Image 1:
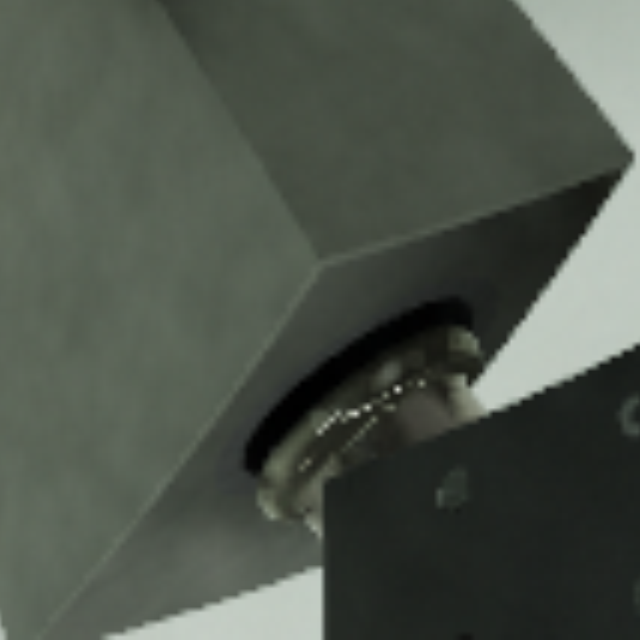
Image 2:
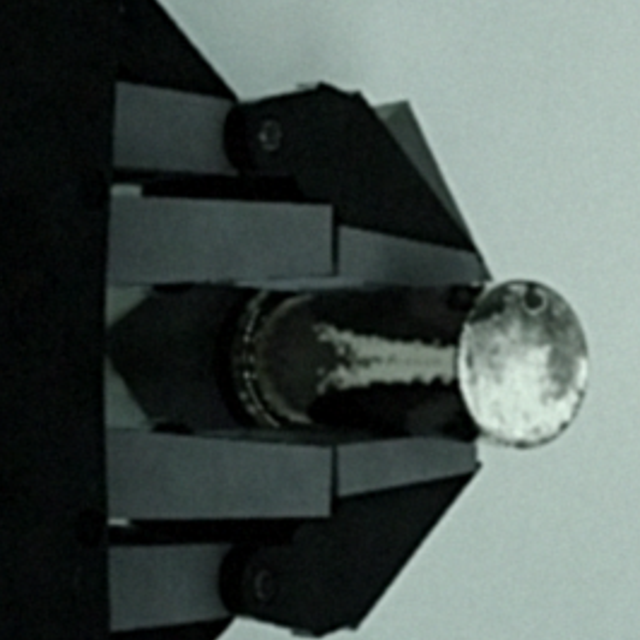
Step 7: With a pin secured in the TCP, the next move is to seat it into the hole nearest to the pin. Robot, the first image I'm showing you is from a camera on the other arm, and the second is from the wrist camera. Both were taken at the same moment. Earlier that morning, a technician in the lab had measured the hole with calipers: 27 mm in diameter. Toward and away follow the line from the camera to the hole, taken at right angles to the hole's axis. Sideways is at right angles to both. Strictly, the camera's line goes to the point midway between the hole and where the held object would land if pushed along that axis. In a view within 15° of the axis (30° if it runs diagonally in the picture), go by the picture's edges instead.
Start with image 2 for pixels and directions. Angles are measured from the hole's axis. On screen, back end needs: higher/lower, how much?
Lower, 3°
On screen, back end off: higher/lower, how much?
Higher, 3°
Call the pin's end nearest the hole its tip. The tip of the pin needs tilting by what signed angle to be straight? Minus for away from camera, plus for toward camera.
+4°
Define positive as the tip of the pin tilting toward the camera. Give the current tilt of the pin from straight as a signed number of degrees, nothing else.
-4
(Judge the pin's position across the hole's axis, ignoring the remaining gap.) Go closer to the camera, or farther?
Closer.
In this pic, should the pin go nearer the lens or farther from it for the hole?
Nearer
